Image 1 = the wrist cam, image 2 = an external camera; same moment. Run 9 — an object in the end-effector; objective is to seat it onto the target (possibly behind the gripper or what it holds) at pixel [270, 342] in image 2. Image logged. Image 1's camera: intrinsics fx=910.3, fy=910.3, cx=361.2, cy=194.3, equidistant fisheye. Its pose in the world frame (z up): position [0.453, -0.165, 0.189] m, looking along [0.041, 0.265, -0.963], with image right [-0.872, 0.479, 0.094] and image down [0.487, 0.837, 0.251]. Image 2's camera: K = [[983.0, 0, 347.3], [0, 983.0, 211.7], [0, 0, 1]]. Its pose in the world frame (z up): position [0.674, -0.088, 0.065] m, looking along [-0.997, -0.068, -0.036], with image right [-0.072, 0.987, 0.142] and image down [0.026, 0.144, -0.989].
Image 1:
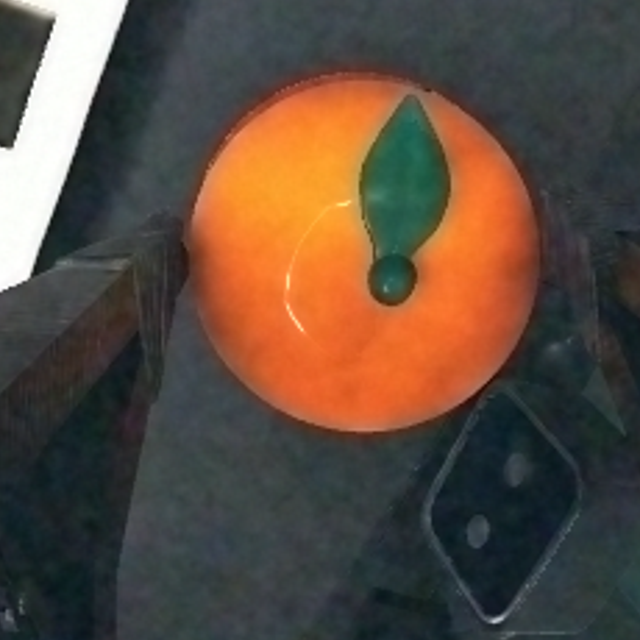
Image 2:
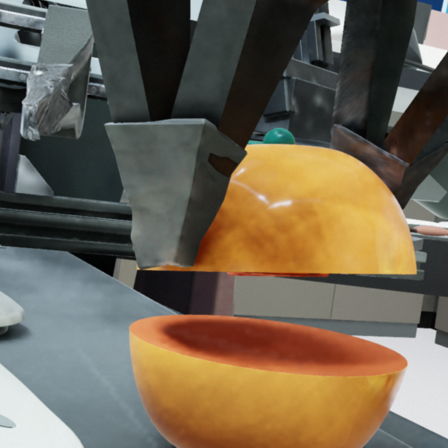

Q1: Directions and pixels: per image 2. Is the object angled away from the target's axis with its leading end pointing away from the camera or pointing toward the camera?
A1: toward
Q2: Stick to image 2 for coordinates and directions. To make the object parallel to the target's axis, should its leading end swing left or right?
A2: left
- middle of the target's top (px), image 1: x=356, y=233
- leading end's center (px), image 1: x=363, y=255
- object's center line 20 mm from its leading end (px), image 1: x=377, y=277
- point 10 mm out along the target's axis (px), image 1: x=361, y=249
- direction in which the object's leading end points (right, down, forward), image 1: [-0.10, -0.10, 0.99]
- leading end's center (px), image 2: x=278, y=276
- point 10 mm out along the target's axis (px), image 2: x=276, y=296
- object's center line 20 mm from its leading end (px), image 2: x=279, y=183
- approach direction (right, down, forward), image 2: [-0.14, 0.99, 0.04]
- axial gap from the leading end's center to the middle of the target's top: 14.4 mm
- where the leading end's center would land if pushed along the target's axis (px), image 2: x=268, y=341
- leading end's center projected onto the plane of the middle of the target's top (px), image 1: x=356, y=231
